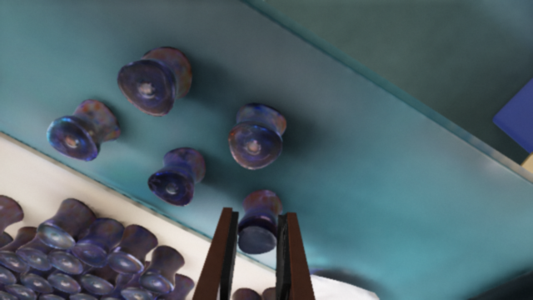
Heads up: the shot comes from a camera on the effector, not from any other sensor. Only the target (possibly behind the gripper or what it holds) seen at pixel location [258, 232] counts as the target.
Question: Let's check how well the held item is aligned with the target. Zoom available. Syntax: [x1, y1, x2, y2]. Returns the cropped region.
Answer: [230, 190, 330, 290]
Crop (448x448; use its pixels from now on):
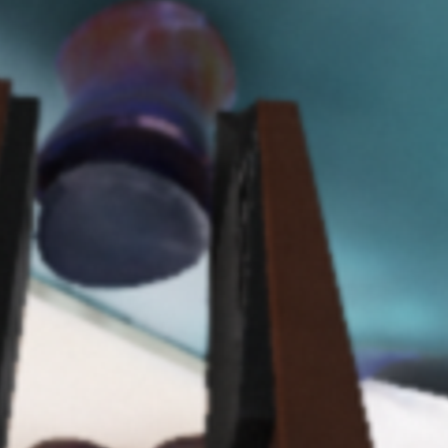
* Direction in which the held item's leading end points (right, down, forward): [0.02, -0.50, 0.87]
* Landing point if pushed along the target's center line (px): [125, 191]

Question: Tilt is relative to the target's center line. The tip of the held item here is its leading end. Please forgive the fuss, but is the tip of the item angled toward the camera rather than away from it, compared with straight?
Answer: No
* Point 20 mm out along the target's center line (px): [101, 344]
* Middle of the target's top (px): [128, 191]
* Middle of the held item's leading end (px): [119, 224]
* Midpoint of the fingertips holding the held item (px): [124, 188]

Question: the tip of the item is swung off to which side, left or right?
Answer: left

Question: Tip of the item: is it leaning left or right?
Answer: Left.
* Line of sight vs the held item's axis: 48°
